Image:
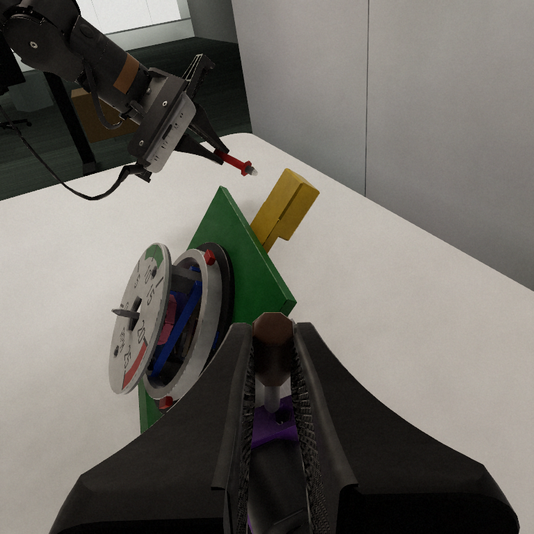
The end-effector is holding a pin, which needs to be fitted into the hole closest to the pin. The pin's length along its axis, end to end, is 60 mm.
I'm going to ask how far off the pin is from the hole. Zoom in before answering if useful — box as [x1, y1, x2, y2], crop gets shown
[220, 340, 320, 440]
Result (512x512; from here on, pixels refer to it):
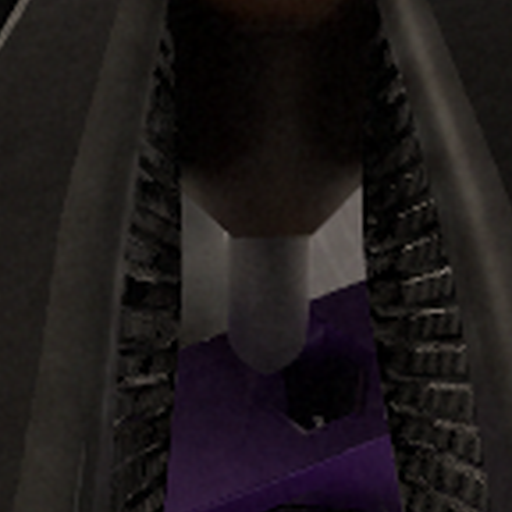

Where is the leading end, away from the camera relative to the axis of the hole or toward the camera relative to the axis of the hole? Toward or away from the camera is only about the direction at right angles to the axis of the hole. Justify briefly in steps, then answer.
Leading end at (267, 362), hole at (313, 378)
Gap along the axis ≈ 2.4 mm
Pushed straight in, it lands at (271, 379)
Its miss has a component of 9.2 px away from the camera
Scale that way ≈ 11.34 px/mm
Offset = 9.2 / 11.34 = 0.8 mm
Answer: away

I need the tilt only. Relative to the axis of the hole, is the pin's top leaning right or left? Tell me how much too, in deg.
right, 6 degrees

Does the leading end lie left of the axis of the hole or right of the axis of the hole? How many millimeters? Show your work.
Leading end at (267, 362), hole at (313, 378)
Gap along the axis ≈ 2.4 mm
Pushed straight in, it lands at (271, 379)
Its miss has a component of 41.5 px left
Scale that way ≈ 12.71 px/mm
Offset = 41.5 / 12.71 = 3.3 mm
Answer: left, 3.3 mm

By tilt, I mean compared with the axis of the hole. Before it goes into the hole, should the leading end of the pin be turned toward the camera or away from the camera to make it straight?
toward

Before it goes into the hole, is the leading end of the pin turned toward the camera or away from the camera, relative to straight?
away

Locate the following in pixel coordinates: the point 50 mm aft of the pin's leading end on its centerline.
(271, 29)

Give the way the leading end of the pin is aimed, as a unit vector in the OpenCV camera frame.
[0.00, 0.67, 0.74]
